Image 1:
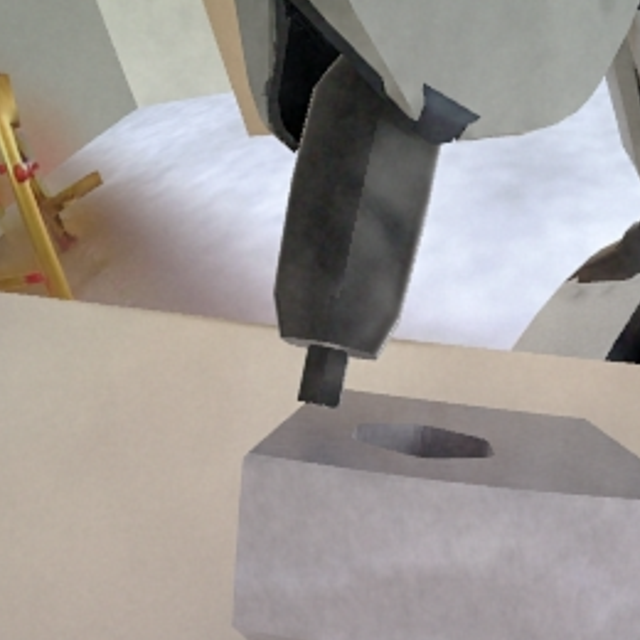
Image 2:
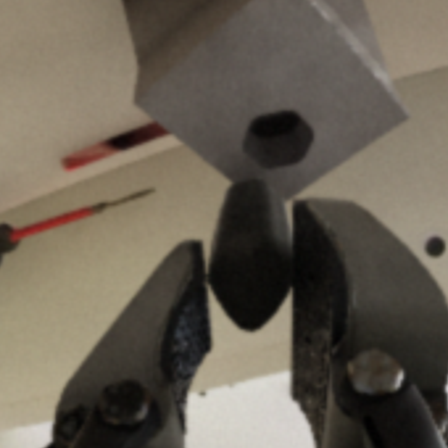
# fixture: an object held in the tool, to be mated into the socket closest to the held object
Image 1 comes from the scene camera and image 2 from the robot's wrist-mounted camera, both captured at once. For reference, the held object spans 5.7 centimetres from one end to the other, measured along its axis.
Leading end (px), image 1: (318, 405)
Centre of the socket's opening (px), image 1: (423, 439)
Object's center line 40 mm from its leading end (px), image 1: (380, 112)
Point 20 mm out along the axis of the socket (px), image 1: (443, 285)
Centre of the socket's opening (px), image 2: (278, 140)
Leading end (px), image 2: (252, 185)
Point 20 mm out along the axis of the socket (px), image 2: (288, 187)
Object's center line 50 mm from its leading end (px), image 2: (250, 302)
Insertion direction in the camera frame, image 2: [-0.09, -0.76, 0.65]
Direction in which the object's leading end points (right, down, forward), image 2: [0.01, -0.62, 0.78]
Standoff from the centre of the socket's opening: 0.35 cm
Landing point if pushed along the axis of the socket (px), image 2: (251, 178)
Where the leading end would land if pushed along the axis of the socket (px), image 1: (315, 432)
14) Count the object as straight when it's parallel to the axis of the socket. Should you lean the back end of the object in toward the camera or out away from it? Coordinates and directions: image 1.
toward
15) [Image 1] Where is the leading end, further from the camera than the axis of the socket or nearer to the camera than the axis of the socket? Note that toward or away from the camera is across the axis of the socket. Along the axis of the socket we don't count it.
Nearer
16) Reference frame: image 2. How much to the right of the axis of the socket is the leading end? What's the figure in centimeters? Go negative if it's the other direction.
-0.88
